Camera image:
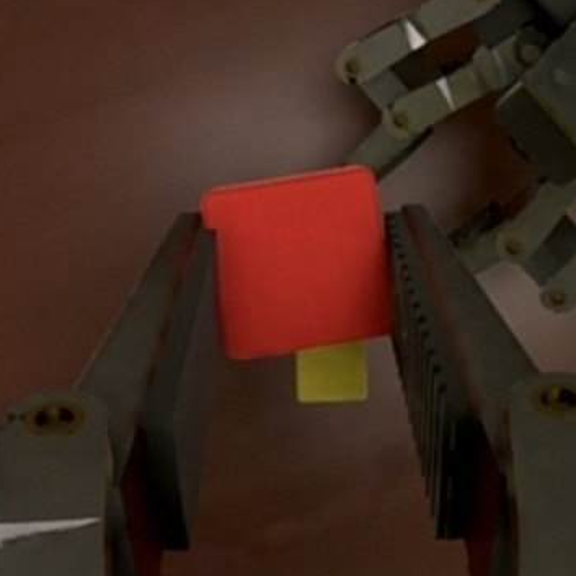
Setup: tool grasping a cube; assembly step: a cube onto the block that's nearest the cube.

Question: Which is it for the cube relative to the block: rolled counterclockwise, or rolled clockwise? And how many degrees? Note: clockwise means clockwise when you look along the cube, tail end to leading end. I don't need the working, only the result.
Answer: Counterclockwise, 7°
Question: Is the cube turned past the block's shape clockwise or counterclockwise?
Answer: counterclockwise
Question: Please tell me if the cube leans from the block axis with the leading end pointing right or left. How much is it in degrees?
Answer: Left, 1°
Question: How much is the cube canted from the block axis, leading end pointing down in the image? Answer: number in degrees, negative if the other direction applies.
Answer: -3
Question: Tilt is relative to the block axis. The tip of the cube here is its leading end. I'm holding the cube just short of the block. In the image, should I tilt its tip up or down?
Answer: Down
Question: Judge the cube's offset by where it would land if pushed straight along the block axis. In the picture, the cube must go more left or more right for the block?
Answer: More right
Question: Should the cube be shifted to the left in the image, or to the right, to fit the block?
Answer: It should be shifted to the right.
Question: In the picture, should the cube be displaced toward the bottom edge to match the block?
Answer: Yes
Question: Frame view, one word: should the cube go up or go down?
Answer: down
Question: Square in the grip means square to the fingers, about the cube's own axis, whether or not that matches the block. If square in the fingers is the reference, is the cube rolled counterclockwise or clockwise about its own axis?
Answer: Counterclockwise
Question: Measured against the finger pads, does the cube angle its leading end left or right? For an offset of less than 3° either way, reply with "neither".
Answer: neither
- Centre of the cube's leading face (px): (299, 255)
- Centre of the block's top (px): (330, 331)
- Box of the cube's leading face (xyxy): [208, 163, 390, 342]
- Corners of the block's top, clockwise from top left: (292, 260), (363, 257), (367, 400), (297, 403)
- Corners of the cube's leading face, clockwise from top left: (208, 189), (365, 163), (390, 317), (234, 342)
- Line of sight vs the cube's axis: 7°
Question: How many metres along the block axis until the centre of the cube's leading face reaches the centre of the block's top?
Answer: Can't tell exactly from nearly end-on: probably 0.000 to 0.016 m. A look from the side would settle it.
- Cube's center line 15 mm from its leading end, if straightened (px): (298, 260)
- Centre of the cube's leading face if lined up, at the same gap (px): (330, 333)
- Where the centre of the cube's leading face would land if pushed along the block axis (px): (299, 254)
